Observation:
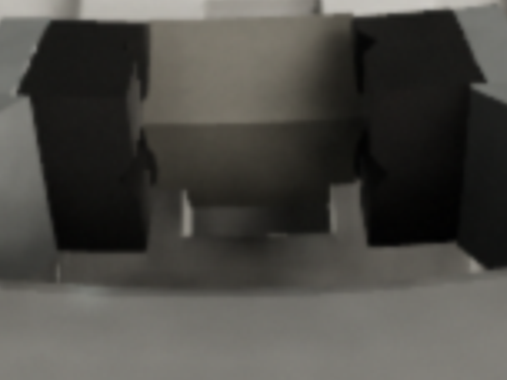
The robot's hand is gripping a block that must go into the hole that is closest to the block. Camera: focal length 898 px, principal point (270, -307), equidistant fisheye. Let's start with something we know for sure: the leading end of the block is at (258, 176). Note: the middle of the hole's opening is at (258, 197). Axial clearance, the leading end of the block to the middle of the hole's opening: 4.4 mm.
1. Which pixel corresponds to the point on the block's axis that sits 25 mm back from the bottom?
(251, 72)

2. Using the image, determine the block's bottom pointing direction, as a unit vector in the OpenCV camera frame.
[0.02, 0.82, 0.57]

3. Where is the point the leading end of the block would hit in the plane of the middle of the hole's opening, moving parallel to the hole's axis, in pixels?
(259, 185)

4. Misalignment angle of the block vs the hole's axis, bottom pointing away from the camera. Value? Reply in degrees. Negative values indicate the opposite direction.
-9

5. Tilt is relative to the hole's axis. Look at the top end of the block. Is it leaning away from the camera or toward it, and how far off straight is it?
Away from the camera, 9 degrees

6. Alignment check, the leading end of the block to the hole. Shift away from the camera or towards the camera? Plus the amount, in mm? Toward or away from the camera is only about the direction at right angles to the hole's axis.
towards, 1.5 mm

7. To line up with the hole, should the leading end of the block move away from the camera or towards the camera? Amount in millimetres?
towards, 1.5 mm
